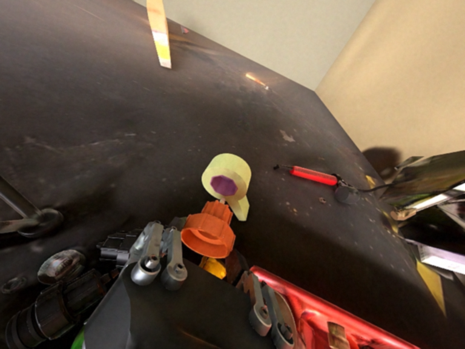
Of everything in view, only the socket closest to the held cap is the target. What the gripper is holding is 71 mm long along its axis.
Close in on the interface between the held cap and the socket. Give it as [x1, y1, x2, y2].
[170, 150, 280, 260]
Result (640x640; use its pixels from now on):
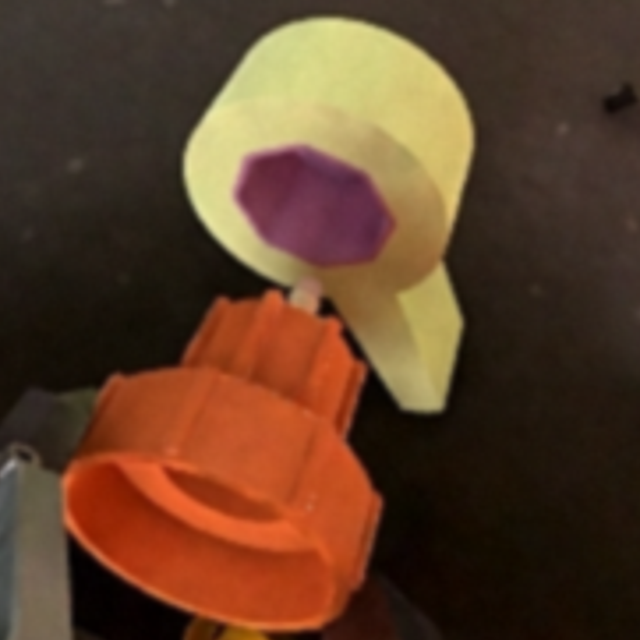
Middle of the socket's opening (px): (311,209)
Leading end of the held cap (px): (311,284)
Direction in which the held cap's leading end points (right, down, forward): [0.26, -0.57, 0.78]
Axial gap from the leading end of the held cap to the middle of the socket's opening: 18 mm
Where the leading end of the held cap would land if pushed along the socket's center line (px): (332,234)
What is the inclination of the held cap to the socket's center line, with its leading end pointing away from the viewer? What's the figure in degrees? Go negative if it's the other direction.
4
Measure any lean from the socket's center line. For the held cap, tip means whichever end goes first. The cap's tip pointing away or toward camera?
away
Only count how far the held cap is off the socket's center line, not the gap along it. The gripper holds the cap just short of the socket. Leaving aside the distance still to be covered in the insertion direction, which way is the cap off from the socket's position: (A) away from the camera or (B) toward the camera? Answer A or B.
A
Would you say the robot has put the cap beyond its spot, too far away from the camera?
Yes
